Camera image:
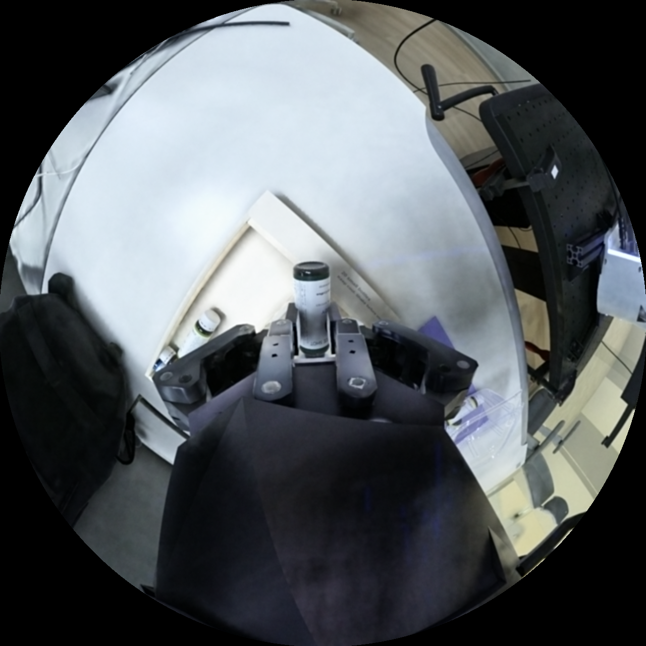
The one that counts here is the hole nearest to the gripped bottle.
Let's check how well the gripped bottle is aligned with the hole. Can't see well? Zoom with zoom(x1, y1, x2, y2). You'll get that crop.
zoom(220, 240, 400, 420)
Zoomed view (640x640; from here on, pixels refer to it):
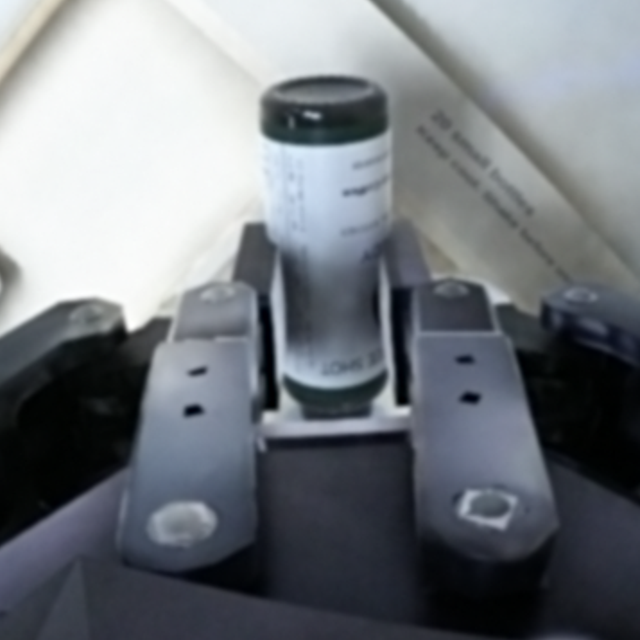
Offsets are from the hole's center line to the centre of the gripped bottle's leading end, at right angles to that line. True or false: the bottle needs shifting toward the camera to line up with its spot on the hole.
False
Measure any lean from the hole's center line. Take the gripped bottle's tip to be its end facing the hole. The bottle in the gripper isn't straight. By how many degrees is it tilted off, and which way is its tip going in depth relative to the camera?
7°, tip away from the camera
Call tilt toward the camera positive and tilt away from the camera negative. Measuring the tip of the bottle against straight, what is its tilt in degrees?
-7°
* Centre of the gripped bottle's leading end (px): [336, 407]
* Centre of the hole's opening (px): [335, 421]
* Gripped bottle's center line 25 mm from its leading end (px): [332, 308]
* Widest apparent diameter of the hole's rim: 108 px
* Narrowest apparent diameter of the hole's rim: 56 px
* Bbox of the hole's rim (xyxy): [281, 395, 389, 451]
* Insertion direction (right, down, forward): [0.01, 0.92, 0.38]
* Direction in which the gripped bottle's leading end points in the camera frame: [0.02, 0.87, 0.49]
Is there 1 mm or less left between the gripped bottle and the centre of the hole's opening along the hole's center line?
No
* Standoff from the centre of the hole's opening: 5 mm
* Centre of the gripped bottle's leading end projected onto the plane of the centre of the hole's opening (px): [337, 425]
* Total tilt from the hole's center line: 7°
